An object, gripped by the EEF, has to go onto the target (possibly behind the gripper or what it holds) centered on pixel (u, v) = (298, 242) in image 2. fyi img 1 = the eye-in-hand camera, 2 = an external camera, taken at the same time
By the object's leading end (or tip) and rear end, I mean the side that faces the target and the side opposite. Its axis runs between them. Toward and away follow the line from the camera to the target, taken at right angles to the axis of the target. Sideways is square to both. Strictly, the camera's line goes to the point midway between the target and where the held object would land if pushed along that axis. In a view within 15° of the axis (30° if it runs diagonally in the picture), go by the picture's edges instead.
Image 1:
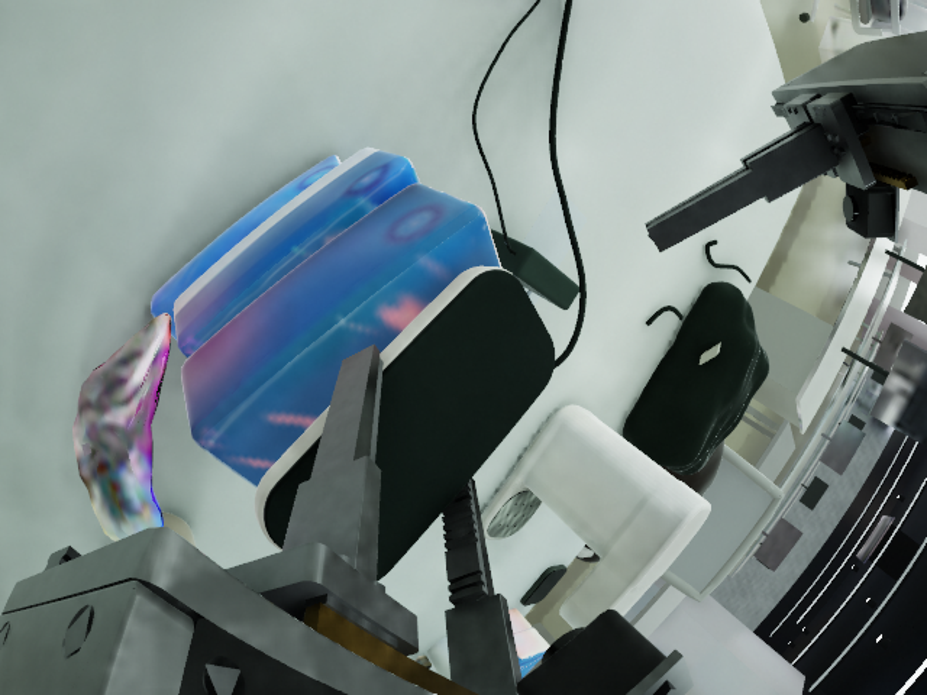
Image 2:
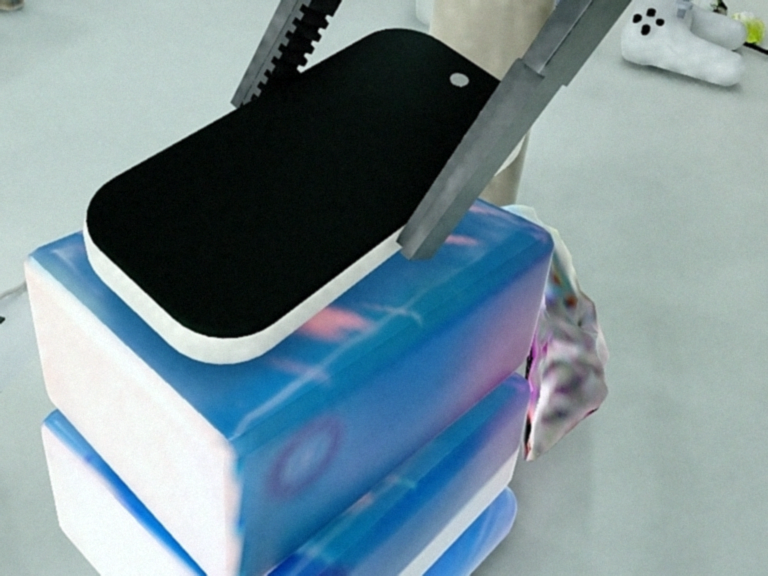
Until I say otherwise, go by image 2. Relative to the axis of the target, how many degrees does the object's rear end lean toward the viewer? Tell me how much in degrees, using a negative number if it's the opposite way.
+18

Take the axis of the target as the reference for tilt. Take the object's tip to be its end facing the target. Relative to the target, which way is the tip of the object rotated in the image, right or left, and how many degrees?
Left, 2 degrees

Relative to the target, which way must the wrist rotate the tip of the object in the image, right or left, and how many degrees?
Right, 2 degrees

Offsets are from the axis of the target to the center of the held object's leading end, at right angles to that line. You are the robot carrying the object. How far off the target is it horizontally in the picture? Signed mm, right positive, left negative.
+6.5 mm

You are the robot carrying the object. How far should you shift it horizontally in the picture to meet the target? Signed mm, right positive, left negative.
-6.5 mm

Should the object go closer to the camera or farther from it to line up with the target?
Farther

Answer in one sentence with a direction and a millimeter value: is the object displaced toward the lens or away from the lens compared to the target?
It is displaced 4.0 mm toward the lens.

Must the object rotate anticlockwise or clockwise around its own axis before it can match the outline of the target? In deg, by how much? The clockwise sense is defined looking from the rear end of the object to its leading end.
0°
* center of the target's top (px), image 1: (398, 401)
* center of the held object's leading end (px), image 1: (411, 422)
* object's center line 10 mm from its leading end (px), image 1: (426, 430)
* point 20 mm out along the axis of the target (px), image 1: (423, 429)
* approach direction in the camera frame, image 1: [-0.55, -0.45, 0.70]
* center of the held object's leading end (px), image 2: (324, 189)
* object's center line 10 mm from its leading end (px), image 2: (327, 163)
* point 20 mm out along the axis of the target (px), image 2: (301, 182)
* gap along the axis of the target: 20.2 mm
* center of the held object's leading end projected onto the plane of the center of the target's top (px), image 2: (320, 251)
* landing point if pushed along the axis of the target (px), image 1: (387, 393)
